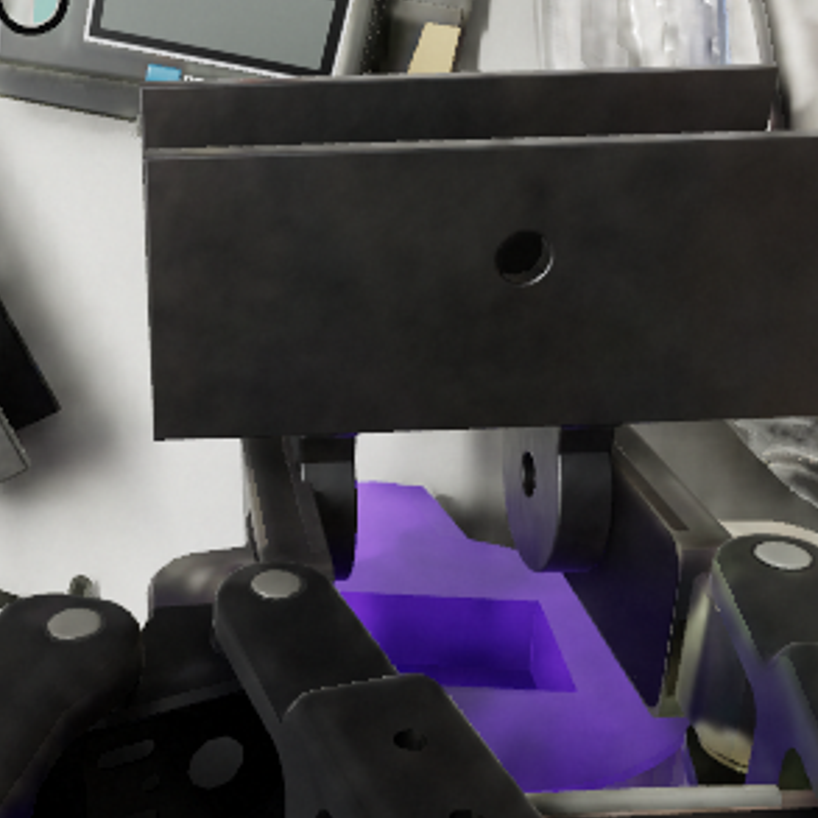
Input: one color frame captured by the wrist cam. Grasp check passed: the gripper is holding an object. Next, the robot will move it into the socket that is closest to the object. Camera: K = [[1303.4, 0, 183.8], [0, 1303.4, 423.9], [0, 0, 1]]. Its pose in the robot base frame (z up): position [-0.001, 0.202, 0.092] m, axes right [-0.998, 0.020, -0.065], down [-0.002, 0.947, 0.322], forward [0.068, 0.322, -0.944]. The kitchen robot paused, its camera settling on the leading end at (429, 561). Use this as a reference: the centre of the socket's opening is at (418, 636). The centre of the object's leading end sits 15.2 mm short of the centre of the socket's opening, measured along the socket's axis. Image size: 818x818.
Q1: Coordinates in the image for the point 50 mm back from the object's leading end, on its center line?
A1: (459, 176)

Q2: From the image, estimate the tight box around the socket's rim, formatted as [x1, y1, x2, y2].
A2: [280, 588, 578, 692]

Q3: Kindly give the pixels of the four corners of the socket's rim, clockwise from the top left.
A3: (280, 588), (539, 601), (578, 692), (281, 677)

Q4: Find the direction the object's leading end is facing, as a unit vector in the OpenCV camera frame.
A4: [0.02, 0.89, 0.45]

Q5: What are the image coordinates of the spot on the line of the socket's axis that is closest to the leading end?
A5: (427, 534)

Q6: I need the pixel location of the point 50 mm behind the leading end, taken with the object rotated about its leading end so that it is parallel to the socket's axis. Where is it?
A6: (466, 164)

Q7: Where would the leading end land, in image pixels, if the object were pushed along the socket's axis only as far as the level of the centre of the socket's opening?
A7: (419, 667)

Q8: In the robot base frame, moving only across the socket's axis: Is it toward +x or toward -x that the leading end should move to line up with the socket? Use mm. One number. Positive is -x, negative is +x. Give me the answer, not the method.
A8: +1

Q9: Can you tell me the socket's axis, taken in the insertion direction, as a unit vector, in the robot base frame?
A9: [0.04, 1.00, 0.00]

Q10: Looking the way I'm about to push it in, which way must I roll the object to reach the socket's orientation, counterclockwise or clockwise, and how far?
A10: Clockwise, 6°.

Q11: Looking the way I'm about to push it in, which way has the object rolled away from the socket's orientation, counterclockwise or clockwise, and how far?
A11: Counterclockwise, 6°.

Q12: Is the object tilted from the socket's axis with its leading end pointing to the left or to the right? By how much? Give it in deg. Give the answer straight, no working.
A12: right, 1 degree

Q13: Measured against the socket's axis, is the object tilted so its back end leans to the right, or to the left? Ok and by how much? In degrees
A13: left, 1 degree

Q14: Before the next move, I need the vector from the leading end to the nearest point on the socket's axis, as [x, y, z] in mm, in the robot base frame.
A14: [-0.8, 0.0, -8.4]

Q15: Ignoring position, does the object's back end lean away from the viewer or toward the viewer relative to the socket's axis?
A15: toward

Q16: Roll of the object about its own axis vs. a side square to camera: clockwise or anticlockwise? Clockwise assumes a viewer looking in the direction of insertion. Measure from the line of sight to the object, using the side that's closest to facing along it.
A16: anticlockwise

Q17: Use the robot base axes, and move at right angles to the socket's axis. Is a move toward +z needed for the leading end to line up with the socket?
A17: no

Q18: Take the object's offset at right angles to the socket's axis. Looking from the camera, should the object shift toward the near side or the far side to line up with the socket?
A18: Far side

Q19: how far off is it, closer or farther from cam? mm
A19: closer, 8 mm
